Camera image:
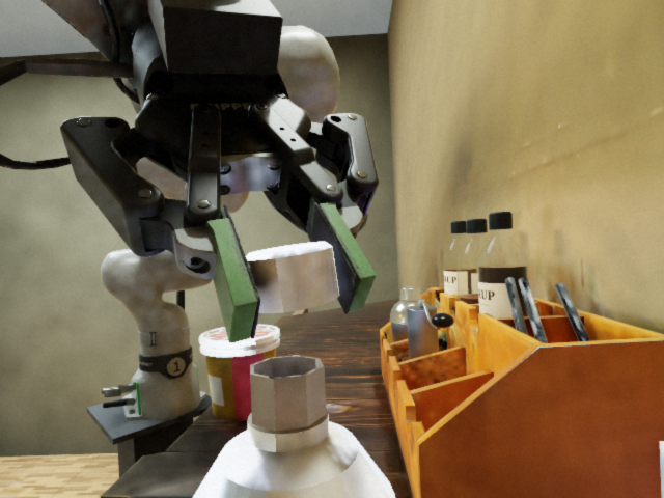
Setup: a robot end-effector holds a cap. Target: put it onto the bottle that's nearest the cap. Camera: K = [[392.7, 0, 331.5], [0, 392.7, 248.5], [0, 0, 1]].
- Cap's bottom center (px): x=295, y=301
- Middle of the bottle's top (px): x=286, y=365
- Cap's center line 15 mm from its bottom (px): x=289, y=261
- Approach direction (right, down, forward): [0.05, 1.00, 0.01]
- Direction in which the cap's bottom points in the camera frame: [0.15, 0.99, 0.08]
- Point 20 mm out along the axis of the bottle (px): x=284, y=309
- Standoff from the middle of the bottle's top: 22.1 mm
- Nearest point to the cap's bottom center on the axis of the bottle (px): x=283, y=304
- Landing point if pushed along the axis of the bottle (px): x=298, y=360
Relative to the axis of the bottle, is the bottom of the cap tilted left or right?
Right
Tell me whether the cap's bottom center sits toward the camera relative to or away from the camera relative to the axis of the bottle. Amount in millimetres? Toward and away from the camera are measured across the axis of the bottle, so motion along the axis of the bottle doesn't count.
5.3 mm away
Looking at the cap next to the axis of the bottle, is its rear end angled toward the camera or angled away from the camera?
Toward
